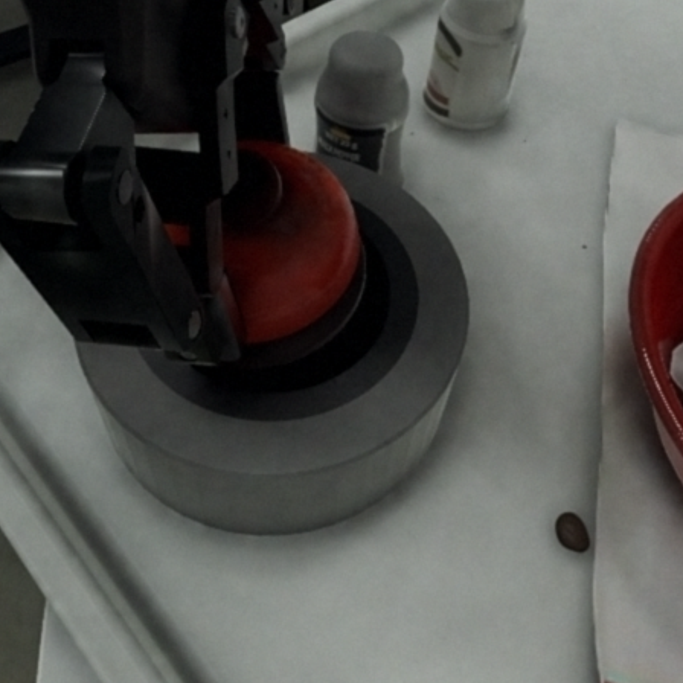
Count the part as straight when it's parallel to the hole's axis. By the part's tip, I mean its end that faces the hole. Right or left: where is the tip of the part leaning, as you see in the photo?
right
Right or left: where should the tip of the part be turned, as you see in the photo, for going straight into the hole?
left
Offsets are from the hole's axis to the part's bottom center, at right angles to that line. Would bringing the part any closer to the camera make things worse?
No
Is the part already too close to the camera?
No
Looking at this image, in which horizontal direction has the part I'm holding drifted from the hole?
To the left.
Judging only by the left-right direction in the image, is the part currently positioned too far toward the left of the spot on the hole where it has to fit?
Yes
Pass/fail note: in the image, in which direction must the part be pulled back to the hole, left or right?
Right
